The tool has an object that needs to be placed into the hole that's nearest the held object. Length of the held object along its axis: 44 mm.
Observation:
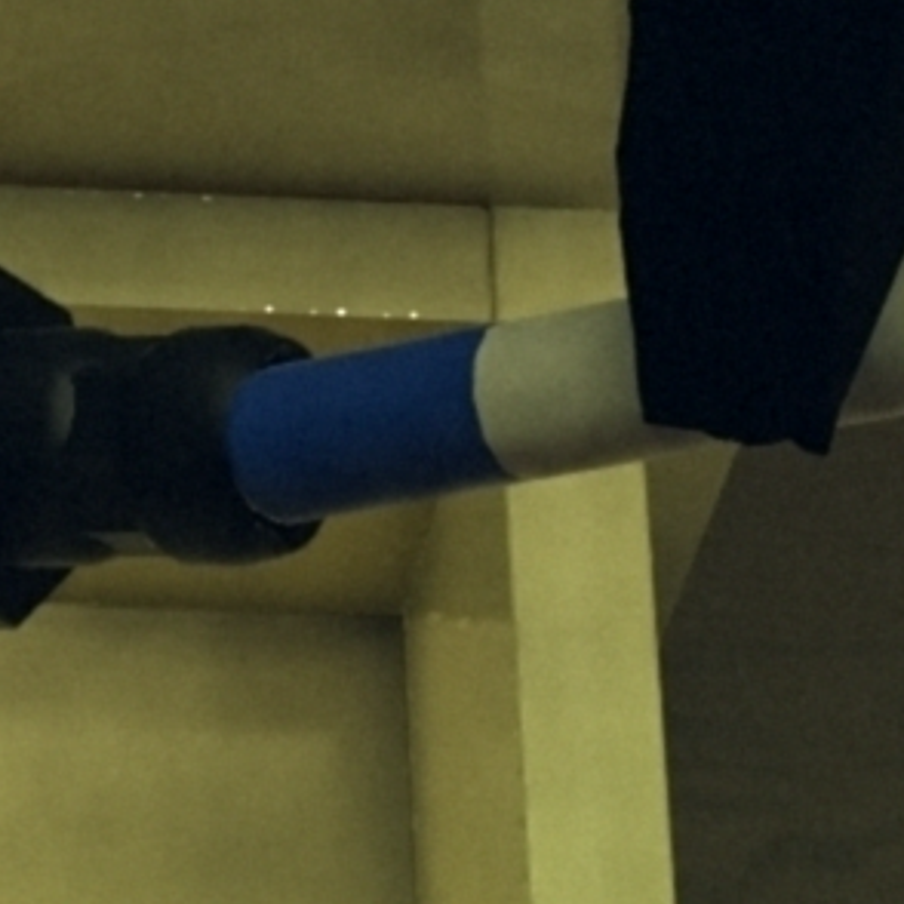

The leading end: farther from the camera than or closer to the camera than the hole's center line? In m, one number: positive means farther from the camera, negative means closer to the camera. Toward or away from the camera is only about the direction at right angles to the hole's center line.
-0.007
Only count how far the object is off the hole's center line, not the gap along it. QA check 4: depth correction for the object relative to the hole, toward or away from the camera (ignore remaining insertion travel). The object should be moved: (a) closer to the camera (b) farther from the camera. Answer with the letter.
b
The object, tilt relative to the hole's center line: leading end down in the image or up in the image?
down
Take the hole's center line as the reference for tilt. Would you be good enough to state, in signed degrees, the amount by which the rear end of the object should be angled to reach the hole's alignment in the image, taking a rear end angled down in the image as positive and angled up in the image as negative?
+9°
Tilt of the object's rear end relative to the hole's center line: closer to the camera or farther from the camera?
closer
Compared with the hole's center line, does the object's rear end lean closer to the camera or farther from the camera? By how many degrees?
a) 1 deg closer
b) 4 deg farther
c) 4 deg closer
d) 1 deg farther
c
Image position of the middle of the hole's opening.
(288, 446)
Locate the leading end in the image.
(261, 448)
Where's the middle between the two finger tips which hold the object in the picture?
(801, 493)
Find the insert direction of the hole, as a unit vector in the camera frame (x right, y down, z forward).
[-0.87, 0.00, 0.50]
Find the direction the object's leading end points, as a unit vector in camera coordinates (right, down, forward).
[-0.82, 0.14, 0.55]
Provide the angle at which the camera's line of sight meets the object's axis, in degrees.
57
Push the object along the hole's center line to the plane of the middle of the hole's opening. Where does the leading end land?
(225, 448)
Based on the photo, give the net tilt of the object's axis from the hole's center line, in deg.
9
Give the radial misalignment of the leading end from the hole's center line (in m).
0.007
